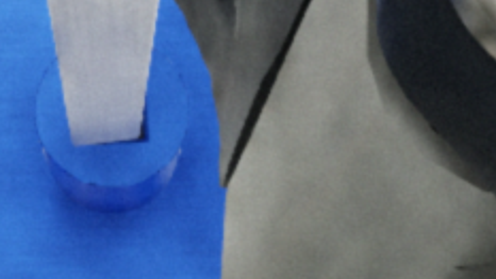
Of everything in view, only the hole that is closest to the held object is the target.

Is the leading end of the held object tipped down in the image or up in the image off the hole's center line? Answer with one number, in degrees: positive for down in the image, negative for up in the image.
0
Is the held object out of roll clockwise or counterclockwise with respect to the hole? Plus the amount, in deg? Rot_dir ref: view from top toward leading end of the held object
5 deg counterclockwise
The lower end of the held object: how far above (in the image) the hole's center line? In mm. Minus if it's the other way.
-5.0
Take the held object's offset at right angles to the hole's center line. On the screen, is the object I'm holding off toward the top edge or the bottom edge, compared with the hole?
bottom
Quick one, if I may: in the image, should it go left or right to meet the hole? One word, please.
right
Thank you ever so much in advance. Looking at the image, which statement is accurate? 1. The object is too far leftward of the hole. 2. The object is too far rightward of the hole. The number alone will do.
1
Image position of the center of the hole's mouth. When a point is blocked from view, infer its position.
[111, 108]
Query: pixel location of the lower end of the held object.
[101, 110]
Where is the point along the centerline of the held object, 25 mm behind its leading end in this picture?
[101, 75]
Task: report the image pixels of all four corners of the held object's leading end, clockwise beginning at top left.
[65, 82], [130, 74], [139, 138], [72, 147]
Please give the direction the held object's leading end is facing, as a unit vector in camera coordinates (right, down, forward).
[0.03, 0.35, 0.94]
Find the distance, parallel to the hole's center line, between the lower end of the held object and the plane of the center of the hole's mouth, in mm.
Can't tell exactly from nearly end-on: roughly 3 to 25 mm. A side view would help.
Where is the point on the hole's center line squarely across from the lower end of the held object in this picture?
[111, 87]
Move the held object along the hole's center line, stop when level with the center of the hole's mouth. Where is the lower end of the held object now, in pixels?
[102, 130]
